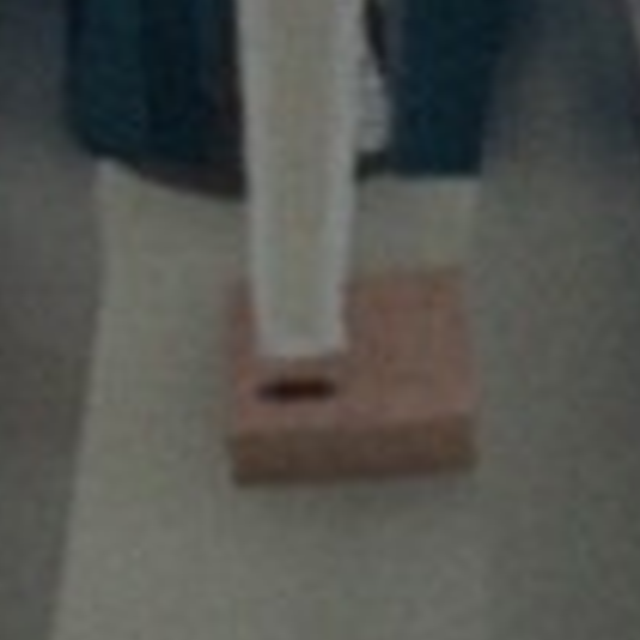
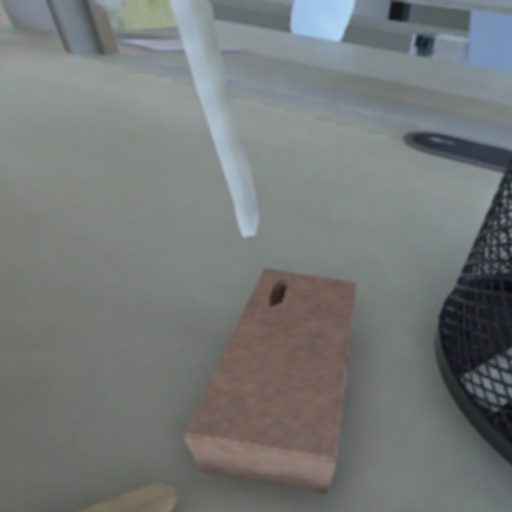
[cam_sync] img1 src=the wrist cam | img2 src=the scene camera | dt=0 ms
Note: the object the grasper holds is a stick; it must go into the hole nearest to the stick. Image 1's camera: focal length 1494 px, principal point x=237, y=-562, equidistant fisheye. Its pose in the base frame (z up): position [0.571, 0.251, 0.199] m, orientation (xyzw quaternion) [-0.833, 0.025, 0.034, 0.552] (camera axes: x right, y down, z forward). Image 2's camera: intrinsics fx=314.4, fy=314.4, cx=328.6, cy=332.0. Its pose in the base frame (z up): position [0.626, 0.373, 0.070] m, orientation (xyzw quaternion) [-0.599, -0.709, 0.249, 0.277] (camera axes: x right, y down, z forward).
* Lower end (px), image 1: x=300, y=350
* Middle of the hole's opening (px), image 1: x=296, y=390
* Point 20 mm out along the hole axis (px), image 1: x=287, y=313
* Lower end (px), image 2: x=253, y=227
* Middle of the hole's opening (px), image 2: x=278, y=292
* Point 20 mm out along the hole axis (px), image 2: x=276, y=219
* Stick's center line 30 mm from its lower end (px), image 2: x=199, y=36
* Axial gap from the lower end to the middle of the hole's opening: 18.2 mm
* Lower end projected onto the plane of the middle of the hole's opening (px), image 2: x=259, y=293
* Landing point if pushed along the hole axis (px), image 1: x=307, y=418

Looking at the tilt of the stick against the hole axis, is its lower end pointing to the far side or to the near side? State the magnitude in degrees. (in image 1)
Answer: Far side, 10°

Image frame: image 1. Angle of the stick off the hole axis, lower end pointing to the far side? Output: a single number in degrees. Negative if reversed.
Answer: 10

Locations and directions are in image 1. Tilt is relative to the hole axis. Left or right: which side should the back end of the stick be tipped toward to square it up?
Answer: Left

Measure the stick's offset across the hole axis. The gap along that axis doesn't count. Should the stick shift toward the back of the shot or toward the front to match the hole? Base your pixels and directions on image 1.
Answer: Toward the back

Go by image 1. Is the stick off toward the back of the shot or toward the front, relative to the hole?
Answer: Toward the front

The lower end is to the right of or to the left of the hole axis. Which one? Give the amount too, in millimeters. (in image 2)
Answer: Left, 4.8 mm

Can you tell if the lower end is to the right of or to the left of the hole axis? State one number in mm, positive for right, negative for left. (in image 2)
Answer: -4.8
